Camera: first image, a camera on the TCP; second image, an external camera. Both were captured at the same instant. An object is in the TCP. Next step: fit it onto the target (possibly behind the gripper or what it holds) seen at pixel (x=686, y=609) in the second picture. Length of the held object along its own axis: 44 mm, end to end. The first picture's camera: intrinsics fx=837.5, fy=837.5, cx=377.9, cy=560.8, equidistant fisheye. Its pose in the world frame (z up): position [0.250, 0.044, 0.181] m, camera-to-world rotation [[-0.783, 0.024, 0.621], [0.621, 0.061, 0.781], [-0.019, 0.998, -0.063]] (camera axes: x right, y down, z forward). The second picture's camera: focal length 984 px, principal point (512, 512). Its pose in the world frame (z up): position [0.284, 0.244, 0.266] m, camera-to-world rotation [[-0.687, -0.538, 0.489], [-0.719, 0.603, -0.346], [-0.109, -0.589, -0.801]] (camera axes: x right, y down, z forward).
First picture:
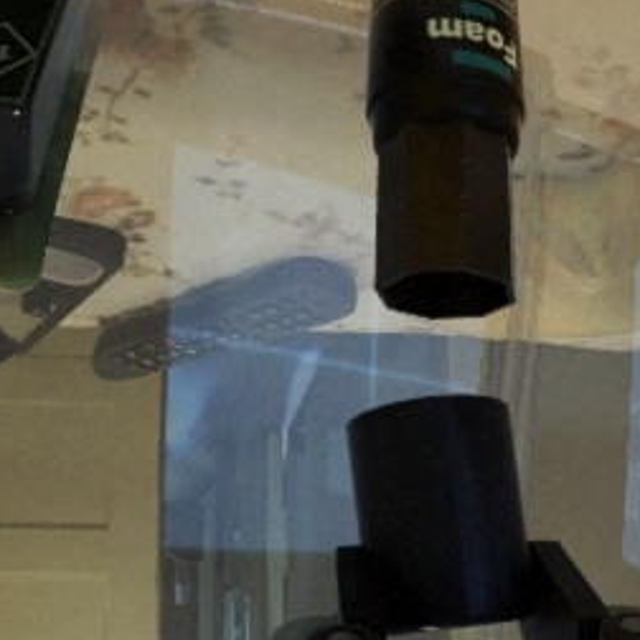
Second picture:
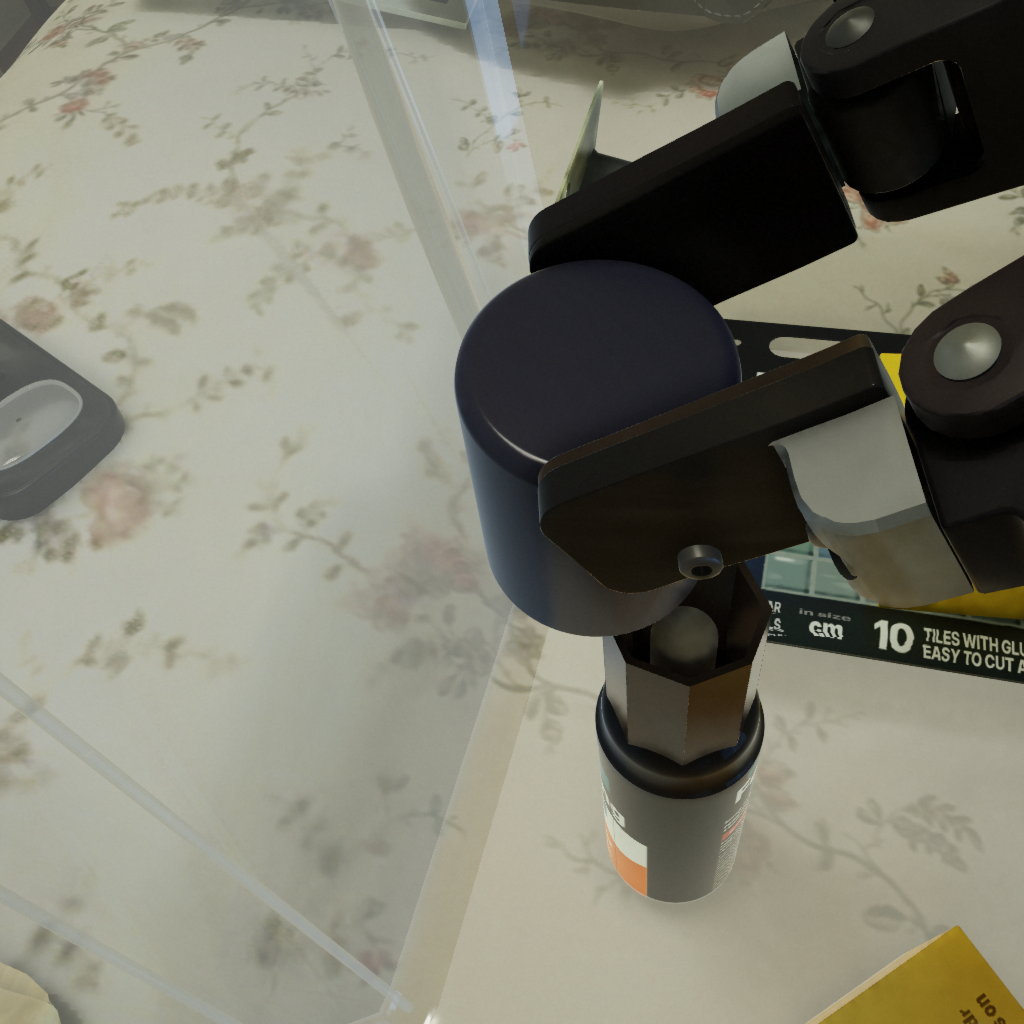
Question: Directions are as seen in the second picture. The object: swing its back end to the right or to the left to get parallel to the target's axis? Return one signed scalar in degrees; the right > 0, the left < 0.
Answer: -3
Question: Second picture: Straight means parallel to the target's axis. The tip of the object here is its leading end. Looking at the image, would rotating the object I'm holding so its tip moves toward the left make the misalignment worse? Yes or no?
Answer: Yes
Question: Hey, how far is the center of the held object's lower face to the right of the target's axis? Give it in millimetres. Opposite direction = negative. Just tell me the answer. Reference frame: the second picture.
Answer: -15
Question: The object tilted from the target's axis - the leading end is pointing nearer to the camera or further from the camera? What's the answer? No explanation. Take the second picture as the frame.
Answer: further
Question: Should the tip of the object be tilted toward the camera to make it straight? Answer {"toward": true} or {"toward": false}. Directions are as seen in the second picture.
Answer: {"toward": true}
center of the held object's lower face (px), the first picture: (427, 418)
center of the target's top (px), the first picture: (446, 295)
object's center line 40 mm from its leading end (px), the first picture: (451, 609)
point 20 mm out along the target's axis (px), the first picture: (446, 391)
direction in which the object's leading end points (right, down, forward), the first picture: [-0.12, -0.99, 0.08]
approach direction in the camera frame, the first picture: [0.02, -1.00, 0.06]
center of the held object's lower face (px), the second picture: (595, 533)
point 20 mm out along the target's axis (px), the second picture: (690, 543)
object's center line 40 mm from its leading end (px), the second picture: (596, 380)
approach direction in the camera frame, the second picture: [0.11, 0.59, 0.80]
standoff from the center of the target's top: 22 mm
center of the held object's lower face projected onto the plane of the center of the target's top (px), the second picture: (601, 605)
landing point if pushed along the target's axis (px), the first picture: (427, 319)
